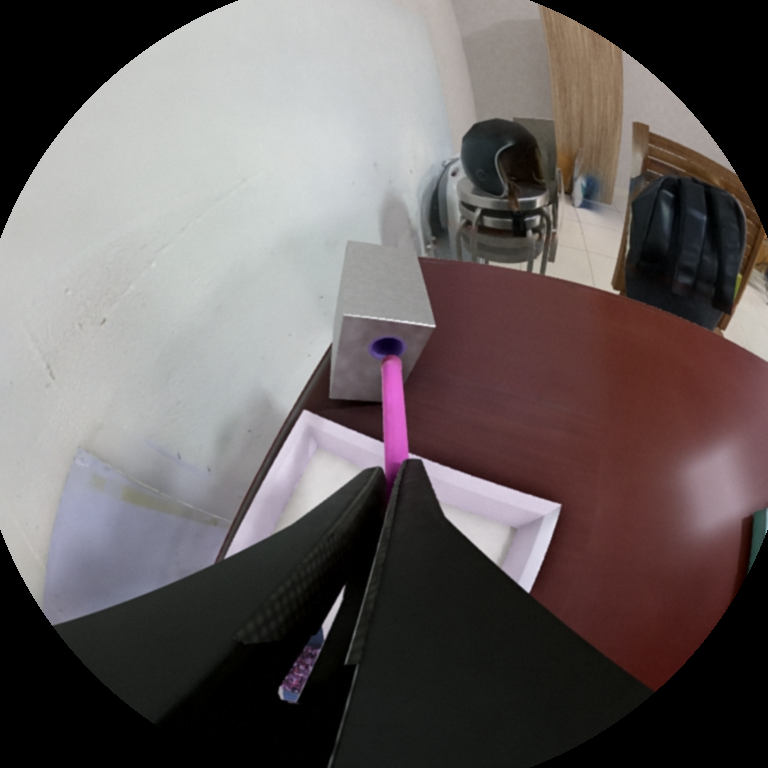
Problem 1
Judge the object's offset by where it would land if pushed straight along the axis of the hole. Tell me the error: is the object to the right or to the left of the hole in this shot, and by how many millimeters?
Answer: To the right, 0.9 millimeters

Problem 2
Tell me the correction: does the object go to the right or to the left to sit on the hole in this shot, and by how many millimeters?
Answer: To the left, 0.9 millimeters

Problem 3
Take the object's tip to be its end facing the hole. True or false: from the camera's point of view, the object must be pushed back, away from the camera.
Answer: True

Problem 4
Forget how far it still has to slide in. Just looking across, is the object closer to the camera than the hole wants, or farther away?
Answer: closer

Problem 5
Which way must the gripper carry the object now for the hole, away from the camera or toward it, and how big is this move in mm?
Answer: Away from the camera, 5.1 mm.

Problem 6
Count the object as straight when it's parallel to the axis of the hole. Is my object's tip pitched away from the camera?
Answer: Yes.

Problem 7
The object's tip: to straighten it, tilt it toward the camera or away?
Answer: Toward, by 8°.

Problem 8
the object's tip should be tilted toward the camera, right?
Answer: yes
